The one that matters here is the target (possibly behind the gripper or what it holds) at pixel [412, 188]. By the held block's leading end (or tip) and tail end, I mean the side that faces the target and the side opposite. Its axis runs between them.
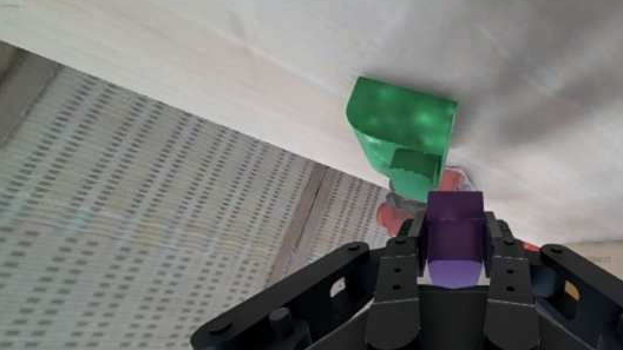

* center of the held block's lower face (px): (455, 218)
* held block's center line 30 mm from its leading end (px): (454, 262)
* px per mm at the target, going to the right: 1.5
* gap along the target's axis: 14.1 mm
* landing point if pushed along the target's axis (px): (460, 198)

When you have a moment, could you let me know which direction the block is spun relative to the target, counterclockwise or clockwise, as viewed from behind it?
Counterclockwise

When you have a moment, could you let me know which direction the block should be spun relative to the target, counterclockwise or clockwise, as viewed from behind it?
Clockwise

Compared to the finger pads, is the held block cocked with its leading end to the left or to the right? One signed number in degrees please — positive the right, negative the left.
-0.3

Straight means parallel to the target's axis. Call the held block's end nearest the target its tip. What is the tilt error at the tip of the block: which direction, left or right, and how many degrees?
Left, 9.9°

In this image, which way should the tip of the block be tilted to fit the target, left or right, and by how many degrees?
Right, 9.9 degrees

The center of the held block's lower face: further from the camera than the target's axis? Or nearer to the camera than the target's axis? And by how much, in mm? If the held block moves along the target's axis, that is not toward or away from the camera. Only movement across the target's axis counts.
Hard to tell from this view: somewhere between 11.0 mm nearer and 0.0 mm. A closer look or another angle would help.

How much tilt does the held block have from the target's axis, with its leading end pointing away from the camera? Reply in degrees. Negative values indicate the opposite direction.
+16.6

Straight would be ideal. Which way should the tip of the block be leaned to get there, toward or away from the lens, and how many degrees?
Toward the lens, 16.6°
